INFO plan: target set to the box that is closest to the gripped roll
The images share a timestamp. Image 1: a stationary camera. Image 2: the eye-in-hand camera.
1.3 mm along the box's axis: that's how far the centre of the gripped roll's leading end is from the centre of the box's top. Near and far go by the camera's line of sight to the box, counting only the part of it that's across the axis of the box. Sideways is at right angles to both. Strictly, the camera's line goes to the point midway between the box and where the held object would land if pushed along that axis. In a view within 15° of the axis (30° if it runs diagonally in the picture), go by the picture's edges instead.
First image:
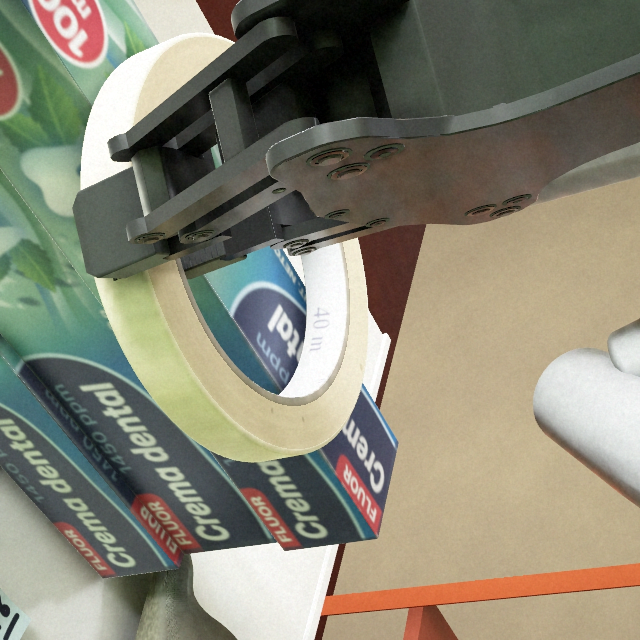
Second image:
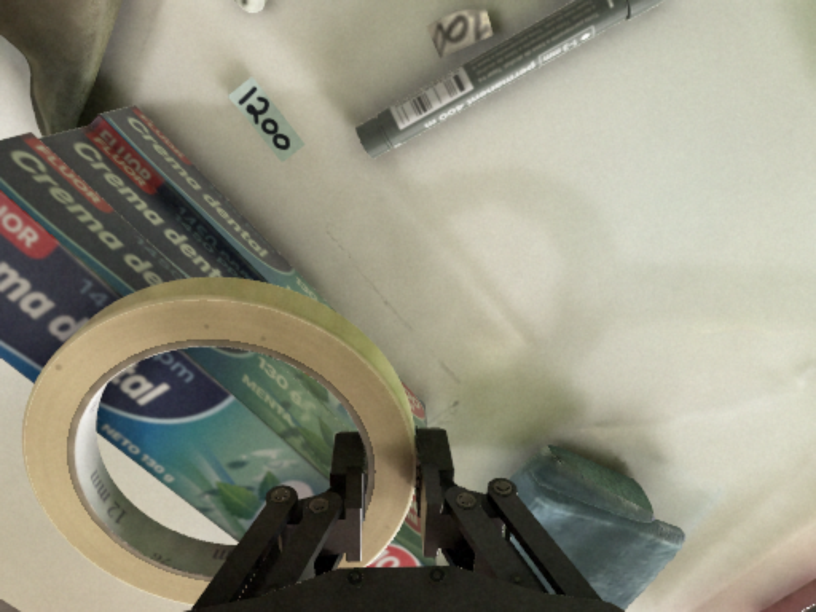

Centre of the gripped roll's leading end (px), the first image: (225, 254)
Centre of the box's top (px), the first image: (248, 262)
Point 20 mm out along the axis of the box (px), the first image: (314, 244)
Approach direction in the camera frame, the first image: [-0.87, 0.22, 0.44]
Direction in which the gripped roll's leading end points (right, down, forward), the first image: [-0.86, 0.22, 0.46]
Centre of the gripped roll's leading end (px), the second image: (234, 444)
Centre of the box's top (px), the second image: (191, 437)
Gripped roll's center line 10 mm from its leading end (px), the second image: (227, 466)
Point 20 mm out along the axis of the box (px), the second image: (168, 484)
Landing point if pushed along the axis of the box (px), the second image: (235, 441)
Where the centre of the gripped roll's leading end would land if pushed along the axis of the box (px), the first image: (221, 255)

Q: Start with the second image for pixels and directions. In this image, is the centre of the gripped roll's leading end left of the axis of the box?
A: No

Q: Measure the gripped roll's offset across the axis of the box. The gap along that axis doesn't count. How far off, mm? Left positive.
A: -12 mm
